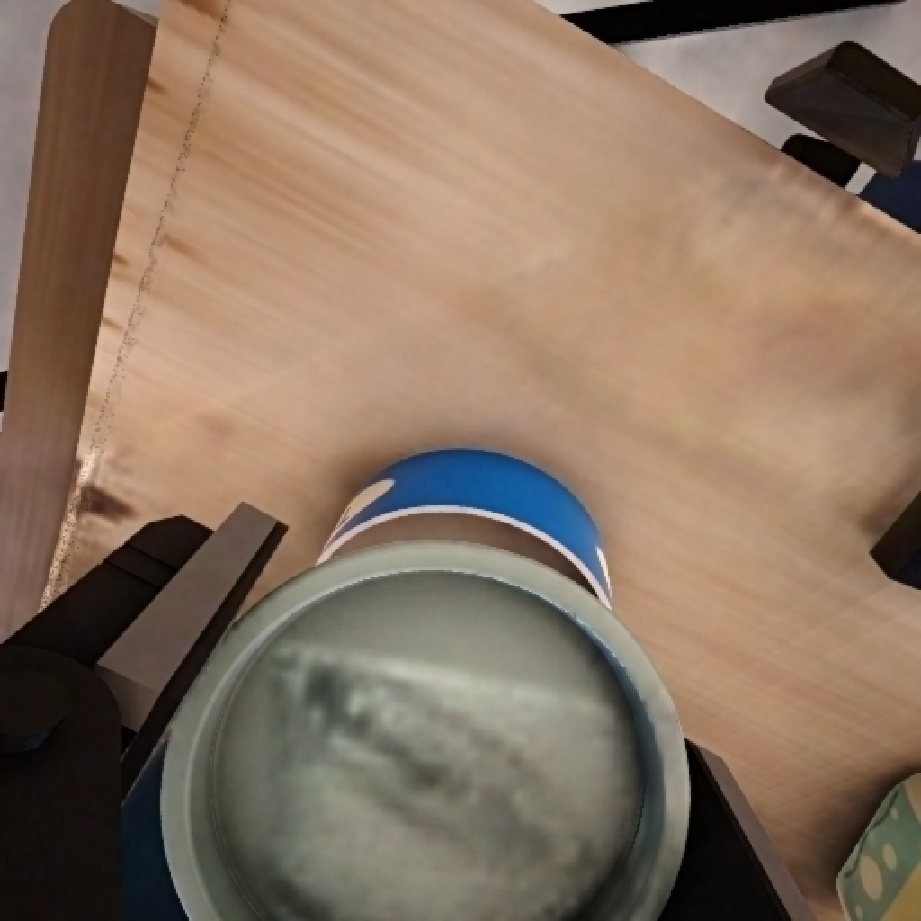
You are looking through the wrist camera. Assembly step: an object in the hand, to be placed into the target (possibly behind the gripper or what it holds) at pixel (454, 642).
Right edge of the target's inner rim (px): (606, 672)

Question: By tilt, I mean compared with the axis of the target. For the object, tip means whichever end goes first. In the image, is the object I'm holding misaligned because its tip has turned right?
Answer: No

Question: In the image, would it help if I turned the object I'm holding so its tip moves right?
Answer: Yes
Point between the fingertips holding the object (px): (458, 687)
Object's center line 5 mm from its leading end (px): (429, 791)
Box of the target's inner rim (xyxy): [305, 512, 609, 747]
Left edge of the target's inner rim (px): (305, 613)
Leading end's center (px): (430, 769)
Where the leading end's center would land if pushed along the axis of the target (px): (460, 604)
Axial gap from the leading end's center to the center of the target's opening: 34.8 mm

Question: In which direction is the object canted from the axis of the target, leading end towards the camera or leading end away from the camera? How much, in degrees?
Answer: 25 deg away

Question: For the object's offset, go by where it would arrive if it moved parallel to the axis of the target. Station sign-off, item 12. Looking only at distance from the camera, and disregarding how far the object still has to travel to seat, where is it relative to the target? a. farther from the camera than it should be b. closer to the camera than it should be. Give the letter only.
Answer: b

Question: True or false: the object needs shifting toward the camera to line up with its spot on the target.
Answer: False
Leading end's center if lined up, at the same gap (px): (423, 813)
